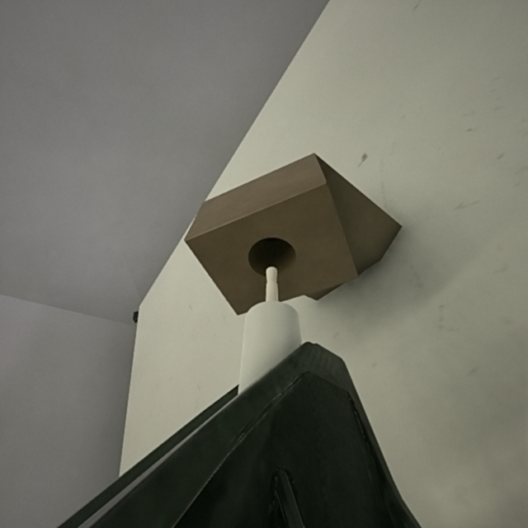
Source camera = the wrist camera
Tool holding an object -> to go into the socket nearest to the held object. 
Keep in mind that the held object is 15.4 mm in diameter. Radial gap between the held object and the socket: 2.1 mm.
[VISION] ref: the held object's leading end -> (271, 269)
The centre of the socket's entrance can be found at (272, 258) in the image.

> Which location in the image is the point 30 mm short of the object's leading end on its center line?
(272, 335)
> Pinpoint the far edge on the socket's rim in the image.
(271, 277)
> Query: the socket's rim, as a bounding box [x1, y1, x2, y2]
[248, 237, 296, 277]
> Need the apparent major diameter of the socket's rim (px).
48 px
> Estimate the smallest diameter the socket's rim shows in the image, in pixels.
40 px
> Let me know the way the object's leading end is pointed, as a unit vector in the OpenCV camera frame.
[0.01, -0.57, 0.82]
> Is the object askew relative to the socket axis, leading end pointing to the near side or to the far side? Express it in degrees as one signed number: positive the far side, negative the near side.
0
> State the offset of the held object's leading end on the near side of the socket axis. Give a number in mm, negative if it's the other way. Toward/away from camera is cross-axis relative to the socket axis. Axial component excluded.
5.0
